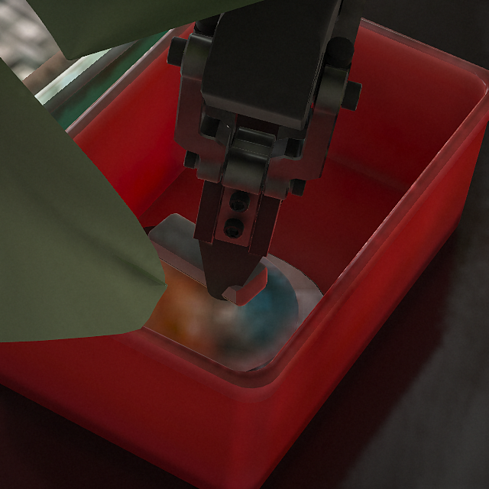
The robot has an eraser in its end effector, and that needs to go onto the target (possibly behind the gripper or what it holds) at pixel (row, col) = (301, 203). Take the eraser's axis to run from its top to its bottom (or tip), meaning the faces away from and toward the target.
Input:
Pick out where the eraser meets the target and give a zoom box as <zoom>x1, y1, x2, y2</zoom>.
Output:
<zoom>40, 190, 280, 430</zoom>
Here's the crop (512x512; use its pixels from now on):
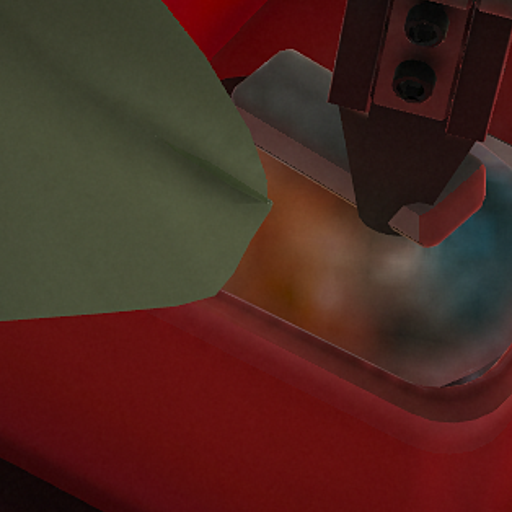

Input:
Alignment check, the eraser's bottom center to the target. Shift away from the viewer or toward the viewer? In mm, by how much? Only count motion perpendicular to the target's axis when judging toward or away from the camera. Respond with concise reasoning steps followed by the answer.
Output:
Bottom at [357, 170], target at [349, 237]
Gap along the axis ≈ 13.0 mm
Pushed straight on, it lands at [352, 236]
Its miss has a component of 1.5 px away from the viewer
Scale that way ≈ 5.4 px/mm
Offset = 1.5 / 5.4 = 0.3 mm
Answer: toward, 0.3 mm

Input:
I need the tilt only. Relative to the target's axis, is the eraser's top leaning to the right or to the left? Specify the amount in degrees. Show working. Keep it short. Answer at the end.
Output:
Bottom at [357, 170]
10 mm back along its center line: [356, 117]
If it were straight, that would be at [360, 118]
The difference has a component of 4.2 px to the left
At about 7.58 px/mm, that's 4.2 / 7.58 = 0.6 mm
Its top leans asin(0.6 / 10) = 3° that way, so its bottom points to the right
Answer: left, 3 deg

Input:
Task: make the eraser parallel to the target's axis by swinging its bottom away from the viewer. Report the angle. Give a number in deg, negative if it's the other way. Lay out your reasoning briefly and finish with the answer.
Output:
If it were straight, the eraser would be seen about 44° from end-on
It's seen about 44° from end-on
Its top leans 44 - 44 = 0°
Answer: 0
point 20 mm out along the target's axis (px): [356, 135]
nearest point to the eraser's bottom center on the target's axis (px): [354, 172]
